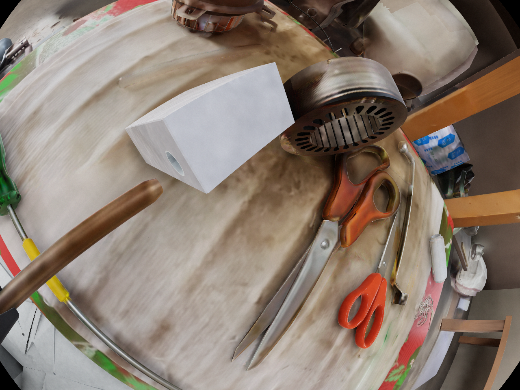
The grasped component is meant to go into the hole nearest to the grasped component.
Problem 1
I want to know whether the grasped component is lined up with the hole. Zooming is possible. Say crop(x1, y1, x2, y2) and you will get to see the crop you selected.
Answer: crop(80, 110, 240, 270)
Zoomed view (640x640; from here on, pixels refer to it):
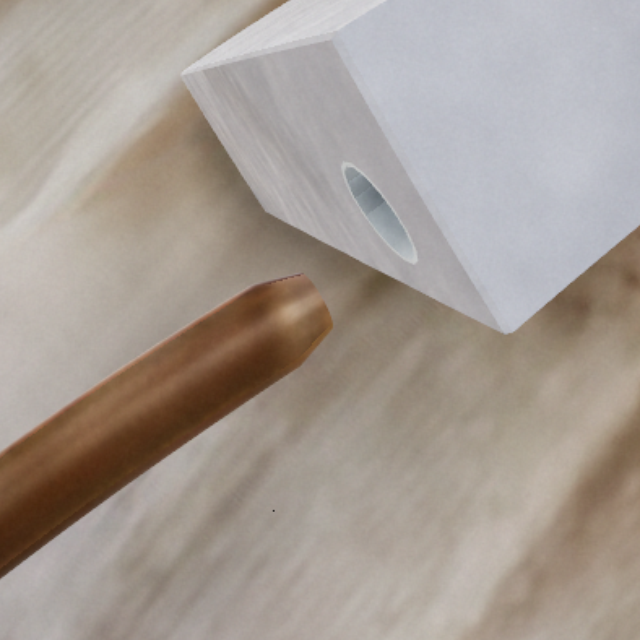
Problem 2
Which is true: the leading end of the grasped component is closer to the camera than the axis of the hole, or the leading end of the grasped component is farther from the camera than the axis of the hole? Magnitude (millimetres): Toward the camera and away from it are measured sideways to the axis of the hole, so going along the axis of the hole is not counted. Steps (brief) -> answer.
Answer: Leading end at (315, 301), hole at (378, 213)
Gap along the axis ≈ 9.3 mm
Pushed straight in, it lands at (390, 241)
Its miss has a component of 7.2 px farther from the camera
Scale that way ≈ 2.26 px/mm
Offset = 7.2 / 2.26 = 3.2 mm
Final answer: Farther, 3.2 mm
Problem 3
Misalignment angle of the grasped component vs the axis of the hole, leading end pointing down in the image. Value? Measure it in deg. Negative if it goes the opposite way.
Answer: 8
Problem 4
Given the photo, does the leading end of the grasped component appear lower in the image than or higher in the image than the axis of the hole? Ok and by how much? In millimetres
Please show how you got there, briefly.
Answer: Leading end at (315, 301), hole at (378, 213)
Gap along the axis ≈ 9.3 mm
Pushed straight in, it lands at (390, 241)
Its miss has a component of 29.1 px down in the image
Scale that way ≈ 10.4 px/mm
Offset = 29.1 / 10.4 = 2.8 mm
Final answer: Lower, 2.8 mm
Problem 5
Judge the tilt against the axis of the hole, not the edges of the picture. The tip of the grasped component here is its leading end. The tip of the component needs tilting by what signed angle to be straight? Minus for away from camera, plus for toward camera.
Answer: +8°
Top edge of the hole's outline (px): (345, 167)
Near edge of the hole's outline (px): (388, 204)
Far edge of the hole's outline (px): (369, 221)
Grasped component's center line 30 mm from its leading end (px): (50, 477)
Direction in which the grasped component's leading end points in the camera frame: [0.64, -0.51, 0.57]
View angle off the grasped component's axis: 76 deg
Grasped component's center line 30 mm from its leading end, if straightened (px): (84, 510)
